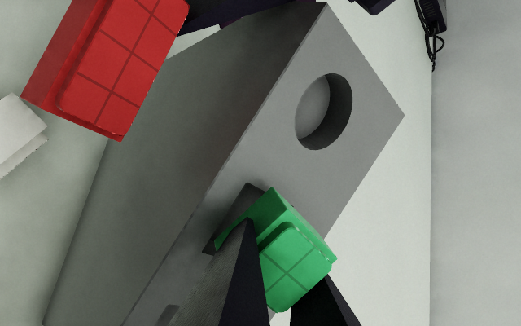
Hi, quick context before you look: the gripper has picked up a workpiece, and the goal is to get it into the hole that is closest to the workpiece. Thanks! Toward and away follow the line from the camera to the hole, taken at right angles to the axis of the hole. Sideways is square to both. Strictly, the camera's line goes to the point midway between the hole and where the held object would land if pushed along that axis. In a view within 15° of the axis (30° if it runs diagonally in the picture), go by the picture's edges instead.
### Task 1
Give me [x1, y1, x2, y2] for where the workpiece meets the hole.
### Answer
[130, 80, 330, 280]
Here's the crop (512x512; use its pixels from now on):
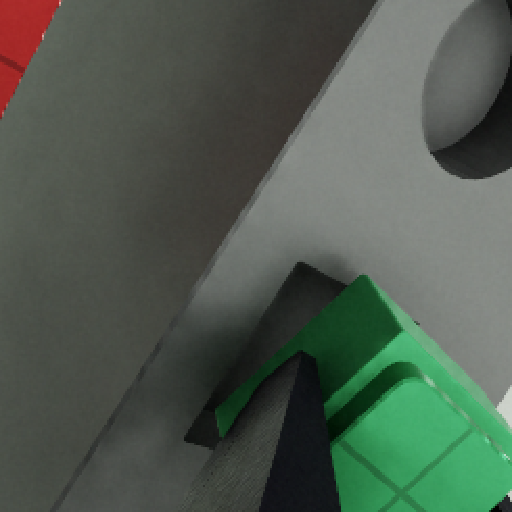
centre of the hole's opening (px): (310, 377)
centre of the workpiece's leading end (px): (353, 399)
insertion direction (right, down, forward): [-0.56, -0.38, 0.73]
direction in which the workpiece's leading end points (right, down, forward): [-0.25, -0.33, 0.91]
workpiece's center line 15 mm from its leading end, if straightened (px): (411, 455)
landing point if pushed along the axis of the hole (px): (317, 366)
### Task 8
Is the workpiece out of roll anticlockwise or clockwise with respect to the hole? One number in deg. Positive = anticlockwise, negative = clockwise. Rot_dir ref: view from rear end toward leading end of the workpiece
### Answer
-11
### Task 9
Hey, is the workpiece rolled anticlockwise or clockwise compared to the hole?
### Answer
clockwise
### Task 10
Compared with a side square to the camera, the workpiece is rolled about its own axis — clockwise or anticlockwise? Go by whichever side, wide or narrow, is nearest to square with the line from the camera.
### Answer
anticlockwise
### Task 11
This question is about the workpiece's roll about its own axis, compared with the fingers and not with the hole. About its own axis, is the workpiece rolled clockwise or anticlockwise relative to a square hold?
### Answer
clockwise
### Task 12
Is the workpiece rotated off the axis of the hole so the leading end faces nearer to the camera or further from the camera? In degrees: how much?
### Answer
18 deg further
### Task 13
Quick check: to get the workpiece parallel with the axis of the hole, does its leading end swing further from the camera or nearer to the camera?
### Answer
nearer
